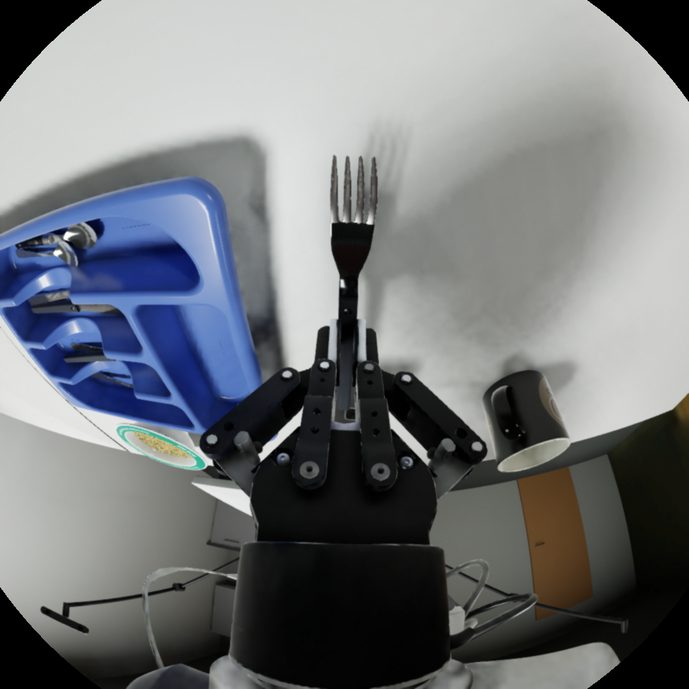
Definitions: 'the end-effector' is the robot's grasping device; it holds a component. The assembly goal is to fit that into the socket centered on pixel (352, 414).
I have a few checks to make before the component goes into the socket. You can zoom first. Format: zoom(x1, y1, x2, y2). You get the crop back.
zoom(270, 350, 370, 450)
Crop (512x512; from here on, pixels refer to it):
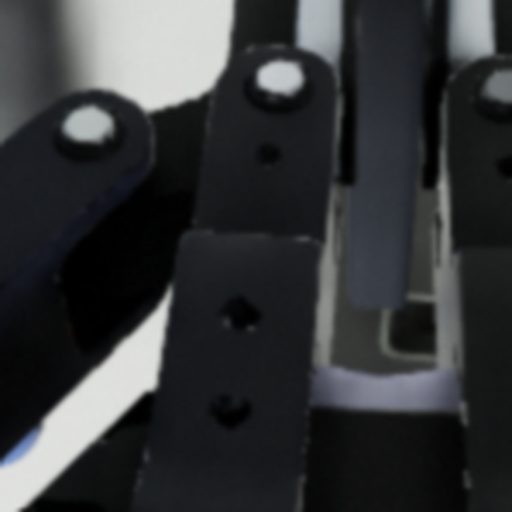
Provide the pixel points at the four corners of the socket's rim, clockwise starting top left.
x=391, y=297, x=459, y=303, x=455, y=357, x=386, y=351
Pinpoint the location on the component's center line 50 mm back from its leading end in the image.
x=387, y=85
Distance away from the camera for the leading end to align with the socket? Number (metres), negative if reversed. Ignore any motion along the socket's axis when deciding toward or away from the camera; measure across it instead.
+0.0019
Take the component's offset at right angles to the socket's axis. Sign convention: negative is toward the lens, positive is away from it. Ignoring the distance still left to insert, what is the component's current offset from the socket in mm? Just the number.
-1.9
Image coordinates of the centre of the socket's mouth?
x=423, y=327
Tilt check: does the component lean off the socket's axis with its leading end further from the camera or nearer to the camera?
nearer
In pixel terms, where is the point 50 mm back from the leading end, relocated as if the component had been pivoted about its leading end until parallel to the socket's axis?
x=387, y=105
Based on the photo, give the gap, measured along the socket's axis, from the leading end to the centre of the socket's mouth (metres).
0.0150 m
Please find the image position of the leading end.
x=378, y=289
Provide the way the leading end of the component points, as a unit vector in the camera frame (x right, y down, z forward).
[-0.03, 0.73, 0.68]
